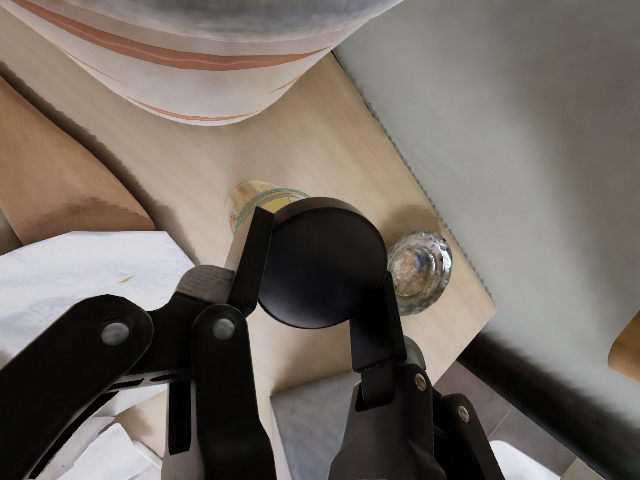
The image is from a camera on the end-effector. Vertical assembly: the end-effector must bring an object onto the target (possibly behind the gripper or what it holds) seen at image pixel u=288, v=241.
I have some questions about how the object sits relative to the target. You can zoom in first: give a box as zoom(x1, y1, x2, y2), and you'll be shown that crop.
zoom(140, 170, 400, 430)
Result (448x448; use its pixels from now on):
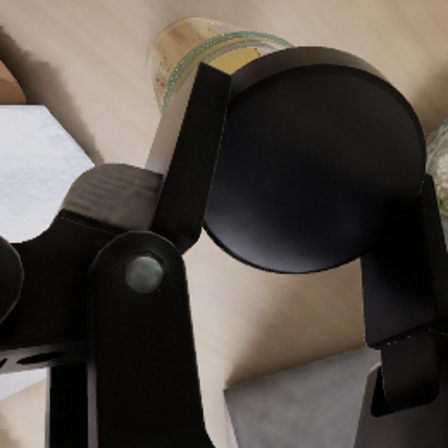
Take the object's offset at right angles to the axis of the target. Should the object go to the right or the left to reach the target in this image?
The left
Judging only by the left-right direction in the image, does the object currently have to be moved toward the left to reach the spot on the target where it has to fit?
Yes
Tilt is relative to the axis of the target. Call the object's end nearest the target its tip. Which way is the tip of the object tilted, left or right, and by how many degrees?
Right, 9 degrees
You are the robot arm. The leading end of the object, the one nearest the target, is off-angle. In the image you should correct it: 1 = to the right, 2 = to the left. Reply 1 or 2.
2
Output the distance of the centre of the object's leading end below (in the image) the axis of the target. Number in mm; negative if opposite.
0.7
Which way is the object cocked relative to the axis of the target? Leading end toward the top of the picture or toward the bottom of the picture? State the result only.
Up
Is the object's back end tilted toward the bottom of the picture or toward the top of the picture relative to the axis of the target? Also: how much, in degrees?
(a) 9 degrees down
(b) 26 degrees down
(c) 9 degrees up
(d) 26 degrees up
a
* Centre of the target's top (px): (256, 123)
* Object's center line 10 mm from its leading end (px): (313, 175)
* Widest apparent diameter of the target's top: 168 px
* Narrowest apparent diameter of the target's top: 155 px
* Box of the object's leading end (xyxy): [189, 46, 406, 243]
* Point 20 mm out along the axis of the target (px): (279, 145)
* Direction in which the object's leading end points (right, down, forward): [-0.22, -0.41, 0.89]
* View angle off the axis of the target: 22 degrees
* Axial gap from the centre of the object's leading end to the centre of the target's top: 25.4 mm
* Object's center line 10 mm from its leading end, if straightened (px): (320, 168)
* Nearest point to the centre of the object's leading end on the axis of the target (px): (286, 152)
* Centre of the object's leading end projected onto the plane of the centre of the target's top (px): (270, 124)
